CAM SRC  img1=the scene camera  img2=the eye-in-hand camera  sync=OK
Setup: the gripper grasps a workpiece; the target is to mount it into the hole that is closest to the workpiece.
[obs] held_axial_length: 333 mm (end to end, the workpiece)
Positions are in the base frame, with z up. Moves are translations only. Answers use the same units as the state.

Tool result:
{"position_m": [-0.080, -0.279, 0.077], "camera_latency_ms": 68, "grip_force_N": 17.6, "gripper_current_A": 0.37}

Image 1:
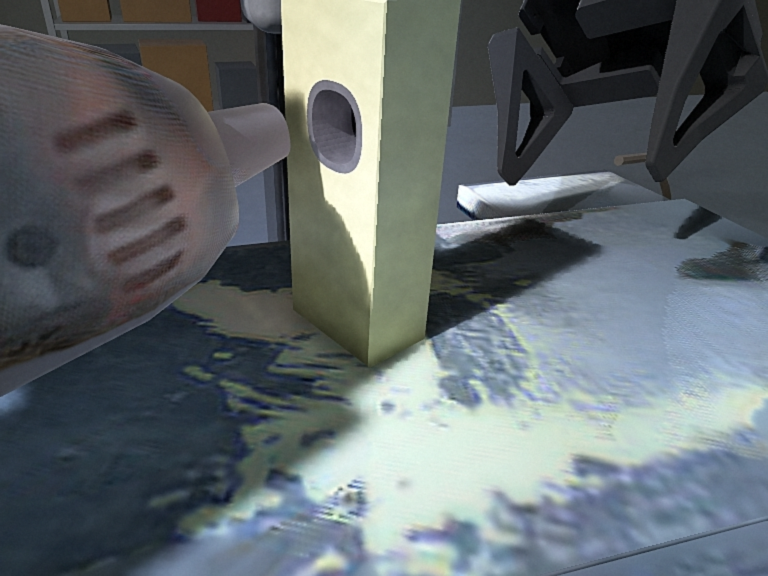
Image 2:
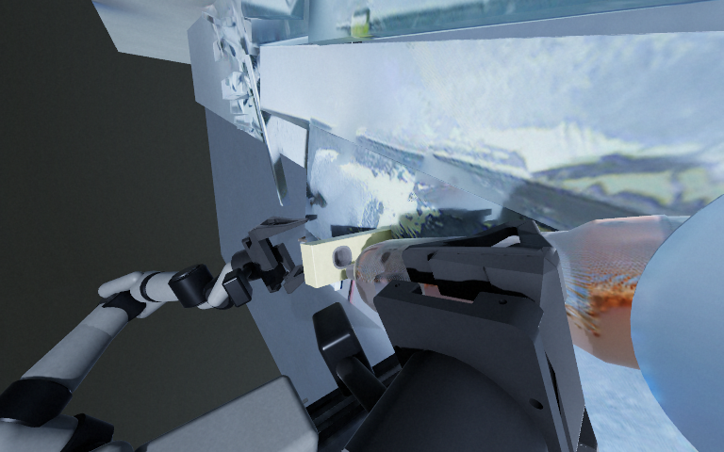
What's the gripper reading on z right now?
0.077
